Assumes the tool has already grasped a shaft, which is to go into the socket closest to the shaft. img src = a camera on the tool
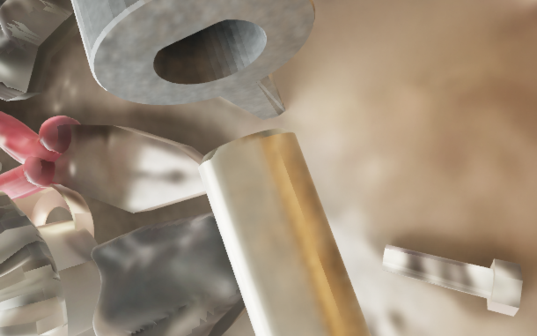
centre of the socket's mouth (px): x=212, y=55
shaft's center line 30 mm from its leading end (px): x=298, y=293

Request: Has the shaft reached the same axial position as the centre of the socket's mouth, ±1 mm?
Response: no
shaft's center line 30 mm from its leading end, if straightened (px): x=297, y=295

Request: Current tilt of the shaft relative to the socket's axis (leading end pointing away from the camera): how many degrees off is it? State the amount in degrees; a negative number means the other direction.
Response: -4

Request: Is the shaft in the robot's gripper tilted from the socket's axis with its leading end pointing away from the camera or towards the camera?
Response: towards

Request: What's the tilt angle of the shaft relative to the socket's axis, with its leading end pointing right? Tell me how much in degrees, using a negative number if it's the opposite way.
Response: -1

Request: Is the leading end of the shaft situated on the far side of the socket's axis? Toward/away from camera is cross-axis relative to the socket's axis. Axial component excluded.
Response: yes

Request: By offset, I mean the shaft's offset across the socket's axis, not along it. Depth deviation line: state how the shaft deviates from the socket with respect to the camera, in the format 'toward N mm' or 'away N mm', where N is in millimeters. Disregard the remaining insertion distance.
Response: away 2 mm
